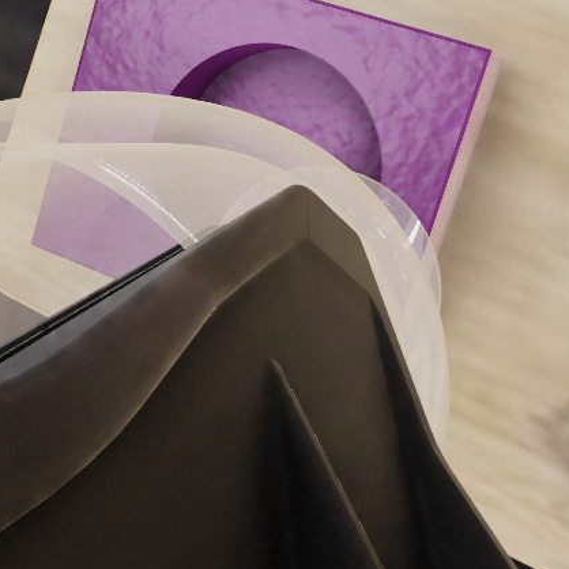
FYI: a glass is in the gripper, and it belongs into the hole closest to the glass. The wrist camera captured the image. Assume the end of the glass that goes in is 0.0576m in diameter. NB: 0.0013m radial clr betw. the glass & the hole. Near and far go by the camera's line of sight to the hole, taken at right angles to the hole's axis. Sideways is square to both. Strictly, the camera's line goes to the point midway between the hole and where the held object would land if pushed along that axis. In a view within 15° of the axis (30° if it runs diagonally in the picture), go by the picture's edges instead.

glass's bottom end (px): (321, 285)
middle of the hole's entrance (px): (261, 165)
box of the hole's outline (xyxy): [150, 42, 382, 286]
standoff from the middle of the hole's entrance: 2 mm
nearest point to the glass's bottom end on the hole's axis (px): (258, 166)
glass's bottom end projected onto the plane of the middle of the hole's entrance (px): (323, 283)

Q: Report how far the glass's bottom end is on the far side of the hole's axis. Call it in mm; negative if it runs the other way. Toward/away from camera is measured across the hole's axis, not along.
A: -4

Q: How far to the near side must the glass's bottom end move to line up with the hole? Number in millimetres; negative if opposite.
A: -4

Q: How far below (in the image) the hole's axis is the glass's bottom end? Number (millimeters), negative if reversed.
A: 32

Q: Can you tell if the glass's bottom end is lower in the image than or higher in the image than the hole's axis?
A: lower

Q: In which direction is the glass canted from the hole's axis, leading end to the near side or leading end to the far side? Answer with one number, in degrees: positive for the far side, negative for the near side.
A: -0.9
